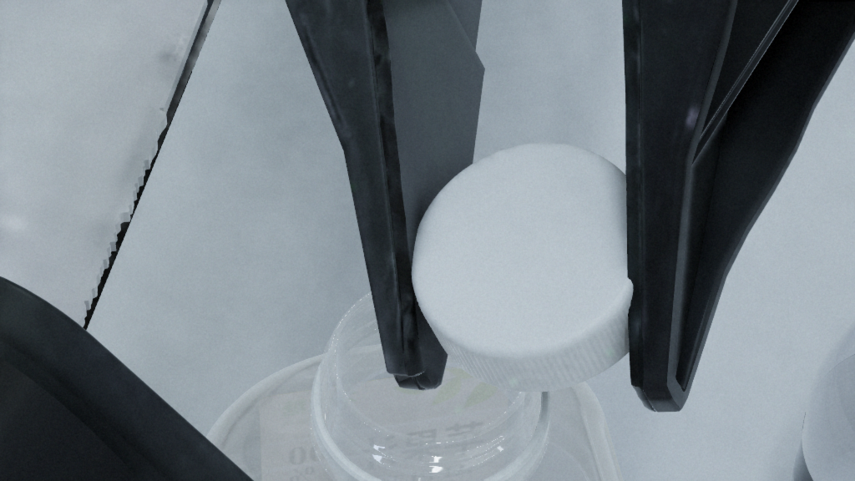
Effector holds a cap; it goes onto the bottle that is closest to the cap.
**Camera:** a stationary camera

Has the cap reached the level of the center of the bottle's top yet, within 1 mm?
no
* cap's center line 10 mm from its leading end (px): x=530, y=252
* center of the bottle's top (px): x=431, y=357

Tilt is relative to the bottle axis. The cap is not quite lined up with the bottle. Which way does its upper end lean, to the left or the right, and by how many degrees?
To the left, 17°

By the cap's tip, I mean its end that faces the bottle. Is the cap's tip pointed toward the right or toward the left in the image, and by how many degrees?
Toward the right, 17°
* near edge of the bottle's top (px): x=425, y=445
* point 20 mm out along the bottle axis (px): x=434, y=284
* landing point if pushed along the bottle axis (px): x=539, y=360
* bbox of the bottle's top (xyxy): [326, 274, 536, 445]
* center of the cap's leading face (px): x=546, y=282
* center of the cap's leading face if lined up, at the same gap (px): x=434, y=279
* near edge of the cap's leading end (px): x=546, y=392

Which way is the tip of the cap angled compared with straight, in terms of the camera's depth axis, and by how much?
Away from the camera, 9°

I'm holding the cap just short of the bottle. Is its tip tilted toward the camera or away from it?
Away from the camera.
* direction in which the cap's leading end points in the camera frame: [0.29, 0.48, 0.83]
